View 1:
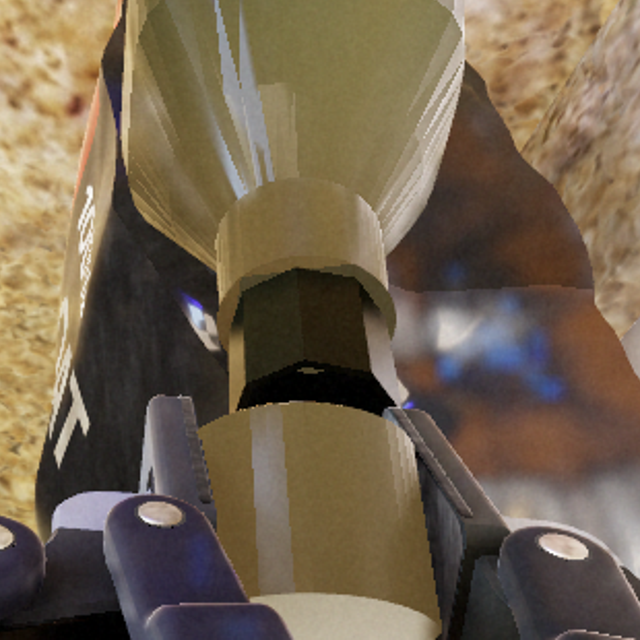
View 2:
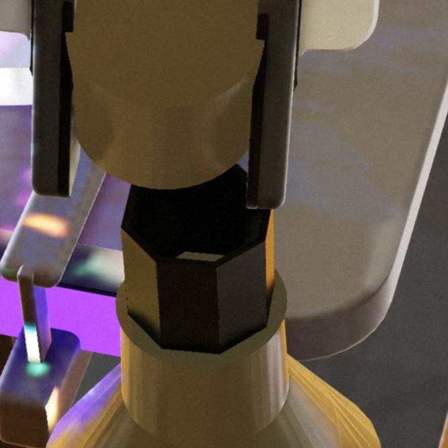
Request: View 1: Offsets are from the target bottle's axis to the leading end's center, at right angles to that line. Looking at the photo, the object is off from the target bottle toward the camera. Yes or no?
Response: Yes

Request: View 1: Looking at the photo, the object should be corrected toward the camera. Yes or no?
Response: No

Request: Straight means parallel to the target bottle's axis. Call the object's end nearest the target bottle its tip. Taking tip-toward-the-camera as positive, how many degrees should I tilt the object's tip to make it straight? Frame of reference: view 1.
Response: -14 degrees

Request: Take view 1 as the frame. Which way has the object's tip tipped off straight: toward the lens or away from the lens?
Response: Toward the lens, by 14°.

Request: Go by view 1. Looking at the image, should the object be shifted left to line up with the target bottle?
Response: No

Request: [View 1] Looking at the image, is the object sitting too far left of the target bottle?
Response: Yes

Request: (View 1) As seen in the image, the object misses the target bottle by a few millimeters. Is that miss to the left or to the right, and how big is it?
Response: To the left, 3.3 mm
